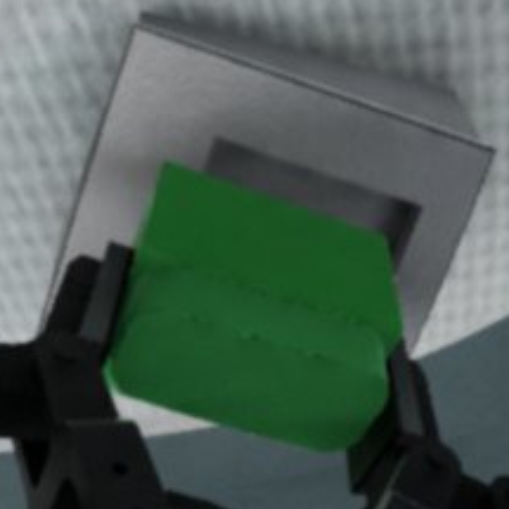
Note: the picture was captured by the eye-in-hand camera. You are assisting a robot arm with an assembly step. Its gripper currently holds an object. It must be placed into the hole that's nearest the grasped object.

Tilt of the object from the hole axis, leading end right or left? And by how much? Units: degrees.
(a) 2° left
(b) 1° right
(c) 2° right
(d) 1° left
c
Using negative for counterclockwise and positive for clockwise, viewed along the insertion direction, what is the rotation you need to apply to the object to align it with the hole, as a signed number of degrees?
-2°
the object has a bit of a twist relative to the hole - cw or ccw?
cw
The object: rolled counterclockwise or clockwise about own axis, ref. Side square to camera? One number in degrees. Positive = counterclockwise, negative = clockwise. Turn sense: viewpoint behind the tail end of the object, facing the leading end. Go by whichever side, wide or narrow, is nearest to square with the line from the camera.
-17
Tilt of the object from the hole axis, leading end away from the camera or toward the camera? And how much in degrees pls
Toward, 16°
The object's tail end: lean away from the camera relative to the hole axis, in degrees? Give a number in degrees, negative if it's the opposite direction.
16
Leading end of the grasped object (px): [237, 285]
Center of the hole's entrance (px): [284, 268]
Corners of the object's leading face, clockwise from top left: [164, 160], [386, 236], [299, 388], [101, 326]
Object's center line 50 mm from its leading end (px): [226, 419]
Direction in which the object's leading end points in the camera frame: [0.05, -0.40, 0.92]
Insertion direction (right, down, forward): [0.02, -0.12, 0.99]
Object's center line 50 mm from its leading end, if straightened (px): [233, 366]
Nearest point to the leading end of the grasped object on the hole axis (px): [286, 285]
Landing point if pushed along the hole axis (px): [238, 268]
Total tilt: 17°
